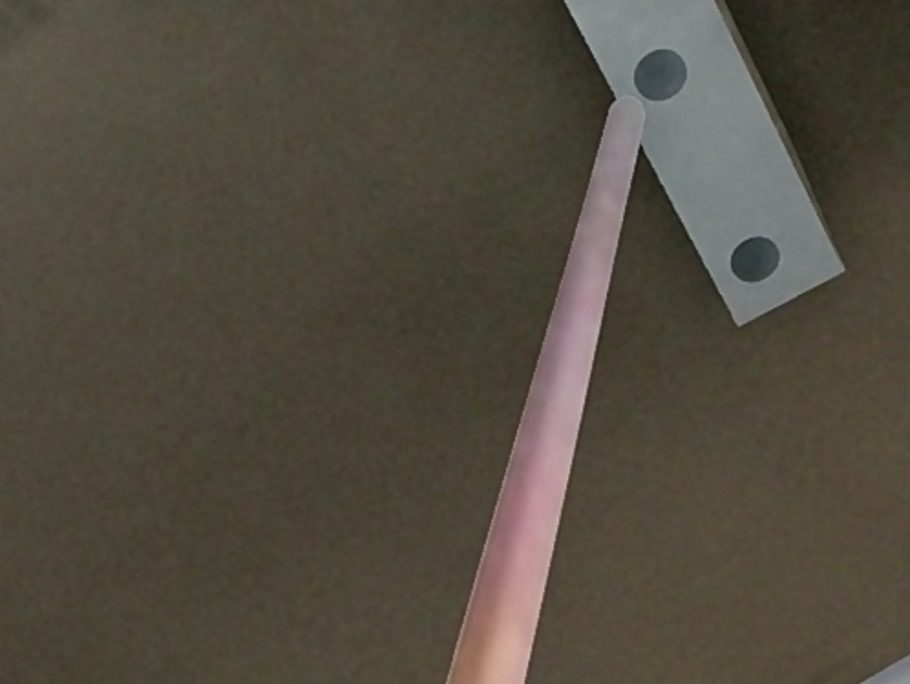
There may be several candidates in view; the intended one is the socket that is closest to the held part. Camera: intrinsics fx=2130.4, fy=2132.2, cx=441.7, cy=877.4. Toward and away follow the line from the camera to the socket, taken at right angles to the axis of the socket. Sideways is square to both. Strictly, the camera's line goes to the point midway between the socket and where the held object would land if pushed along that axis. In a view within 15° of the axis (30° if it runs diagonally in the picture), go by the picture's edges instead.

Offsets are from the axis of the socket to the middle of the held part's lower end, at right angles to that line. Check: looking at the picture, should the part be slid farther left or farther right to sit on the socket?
Farther right

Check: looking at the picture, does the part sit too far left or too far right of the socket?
Too far left

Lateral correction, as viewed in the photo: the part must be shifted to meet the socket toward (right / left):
Right

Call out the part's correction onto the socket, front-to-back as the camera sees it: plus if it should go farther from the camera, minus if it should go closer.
+6.9 mm

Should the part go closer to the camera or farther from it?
Farther

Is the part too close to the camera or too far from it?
Too close

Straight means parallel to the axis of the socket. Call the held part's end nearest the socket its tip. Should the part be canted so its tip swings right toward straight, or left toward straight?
Left

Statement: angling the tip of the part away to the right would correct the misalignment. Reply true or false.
false

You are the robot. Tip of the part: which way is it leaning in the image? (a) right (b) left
a
